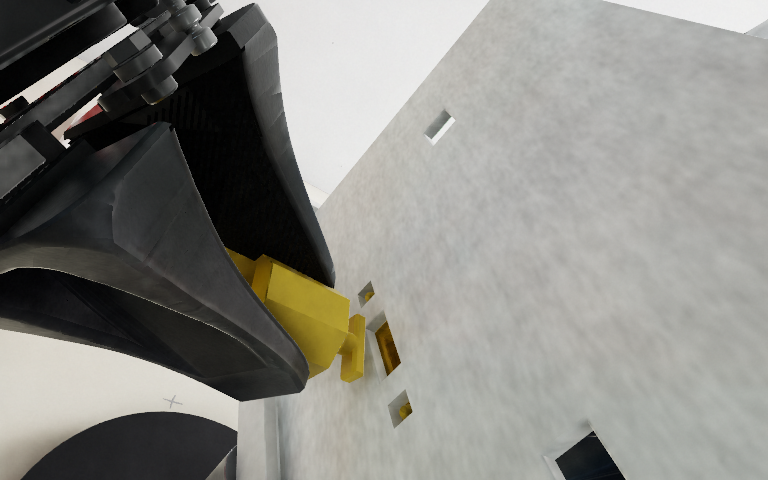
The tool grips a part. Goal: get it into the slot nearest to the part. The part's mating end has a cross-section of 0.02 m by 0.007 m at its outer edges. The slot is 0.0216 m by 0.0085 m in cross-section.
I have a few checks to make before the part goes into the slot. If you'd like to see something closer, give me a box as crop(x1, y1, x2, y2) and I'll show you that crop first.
crop(250, 260, 470, 480)
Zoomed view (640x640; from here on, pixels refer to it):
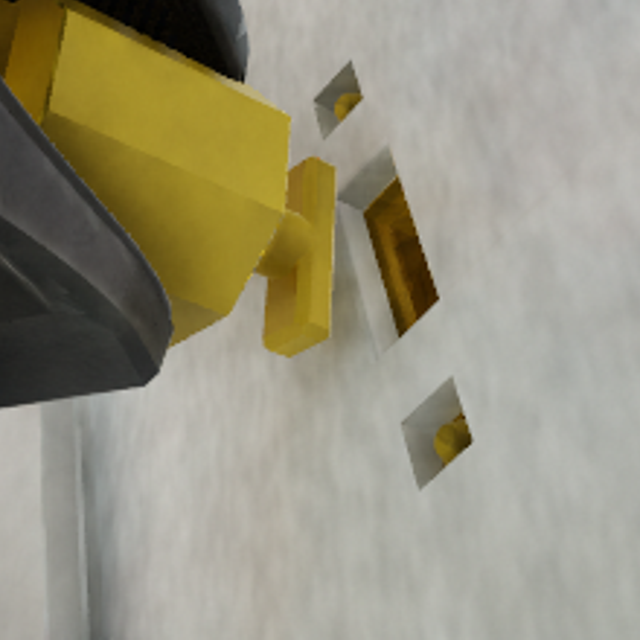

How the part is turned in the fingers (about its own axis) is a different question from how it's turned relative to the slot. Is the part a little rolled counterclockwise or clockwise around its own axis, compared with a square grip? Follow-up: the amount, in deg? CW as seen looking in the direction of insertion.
0°

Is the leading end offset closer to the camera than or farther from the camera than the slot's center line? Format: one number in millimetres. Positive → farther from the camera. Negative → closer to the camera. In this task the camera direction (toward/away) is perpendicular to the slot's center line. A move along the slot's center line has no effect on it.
4.8

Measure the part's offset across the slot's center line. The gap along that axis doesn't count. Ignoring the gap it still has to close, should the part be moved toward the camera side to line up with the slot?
Yes

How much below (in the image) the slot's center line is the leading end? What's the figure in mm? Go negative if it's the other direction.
4.0

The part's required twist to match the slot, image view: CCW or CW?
CCW

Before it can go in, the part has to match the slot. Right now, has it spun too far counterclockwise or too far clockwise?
clockwise
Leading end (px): (318, 260)
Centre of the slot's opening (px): (379, 244)
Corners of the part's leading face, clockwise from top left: (301, 188), (343, 163), (336, 342), (290, 364)
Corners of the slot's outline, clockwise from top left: (384, 144), (434, 296), (374, 354), (332, 198)
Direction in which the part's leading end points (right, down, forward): [0.75, 0.44, 0.50]
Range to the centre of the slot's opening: 14.5 cm
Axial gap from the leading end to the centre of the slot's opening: 2.9 mm
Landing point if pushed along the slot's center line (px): (339, 270)
